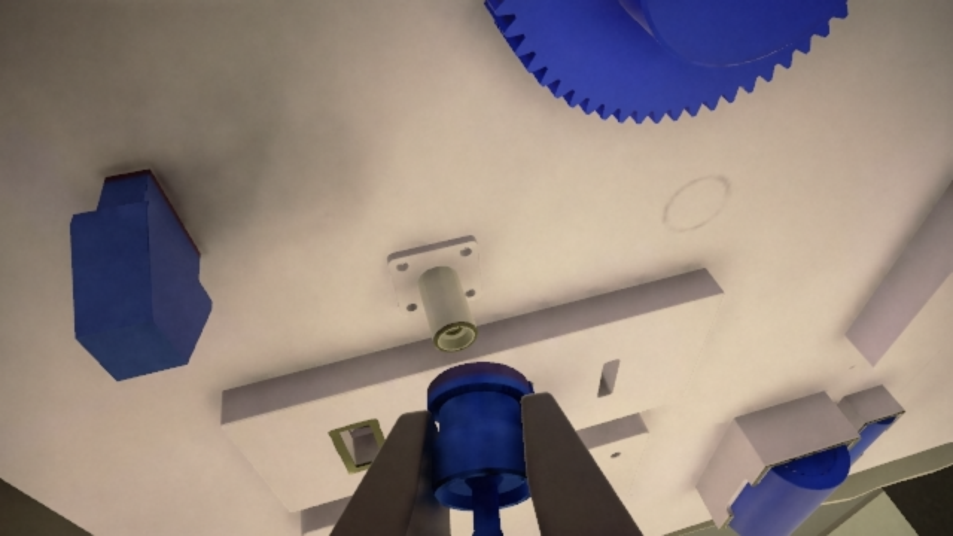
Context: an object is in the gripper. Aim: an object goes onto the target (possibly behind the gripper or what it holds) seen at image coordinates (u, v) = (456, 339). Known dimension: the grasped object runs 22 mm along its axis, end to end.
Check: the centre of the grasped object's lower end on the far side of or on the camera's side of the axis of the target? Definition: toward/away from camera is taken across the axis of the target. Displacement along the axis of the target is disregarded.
camera's side
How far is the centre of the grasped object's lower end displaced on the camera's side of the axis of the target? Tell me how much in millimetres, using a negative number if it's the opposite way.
13.5
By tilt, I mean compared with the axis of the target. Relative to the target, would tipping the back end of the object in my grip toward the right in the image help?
Yes
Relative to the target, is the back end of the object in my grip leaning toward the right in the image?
No
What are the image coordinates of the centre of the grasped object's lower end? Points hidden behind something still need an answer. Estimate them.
[477, 387]
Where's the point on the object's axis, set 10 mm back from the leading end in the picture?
[482, 454]
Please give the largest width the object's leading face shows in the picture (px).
102
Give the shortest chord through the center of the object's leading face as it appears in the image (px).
50
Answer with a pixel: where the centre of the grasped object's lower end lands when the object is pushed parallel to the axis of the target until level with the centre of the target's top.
[447, 291]
